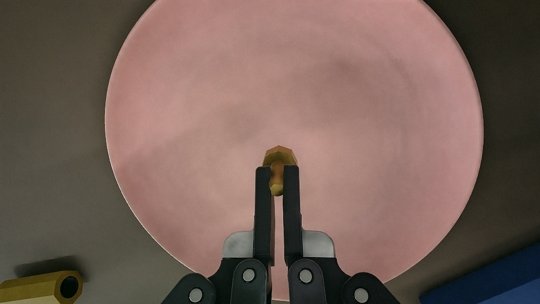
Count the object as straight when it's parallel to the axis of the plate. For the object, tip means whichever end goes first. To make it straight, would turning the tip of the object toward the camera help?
Yes
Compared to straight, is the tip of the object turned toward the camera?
No
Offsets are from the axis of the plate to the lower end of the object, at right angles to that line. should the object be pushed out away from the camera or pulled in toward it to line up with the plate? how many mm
pushed out away from the camera, 8.1 mm
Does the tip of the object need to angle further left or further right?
Further right
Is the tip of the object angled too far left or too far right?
Too far left
